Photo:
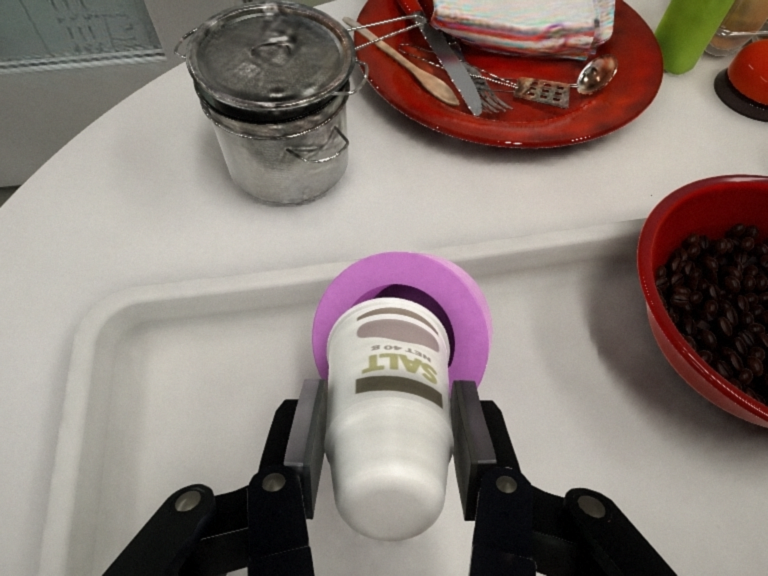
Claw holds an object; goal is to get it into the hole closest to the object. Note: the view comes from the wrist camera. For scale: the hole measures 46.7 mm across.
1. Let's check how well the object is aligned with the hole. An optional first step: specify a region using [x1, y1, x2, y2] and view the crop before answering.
[230, 186, 620, 576]
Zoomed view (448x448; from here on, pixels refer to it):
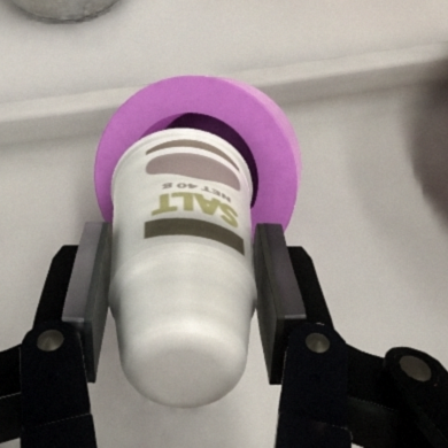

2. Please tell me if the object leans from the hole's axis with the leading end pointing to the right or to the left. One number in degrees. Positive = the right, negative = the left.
-13

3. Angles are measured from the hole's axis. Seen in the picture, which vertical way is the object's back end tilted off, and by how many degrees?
Down, 24°

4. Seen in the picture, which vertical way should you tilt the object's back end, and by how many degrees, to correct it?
Up, 24°

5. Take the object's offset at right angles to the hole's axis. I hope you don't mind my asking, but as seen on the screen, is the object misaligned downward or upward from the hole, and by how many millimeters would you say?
Downward, 1 mm
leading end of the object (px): (181, 188)
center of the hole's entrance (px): (190, 179)
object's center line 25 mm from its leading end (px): (182, 238)
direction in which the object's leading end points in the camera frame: [0.00, -0.46, 0.89]
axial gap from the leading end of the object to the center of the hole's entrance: 0.013 m
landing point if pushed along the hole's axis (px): (190, 182)
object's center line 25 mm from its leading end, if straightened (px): (160, 204)
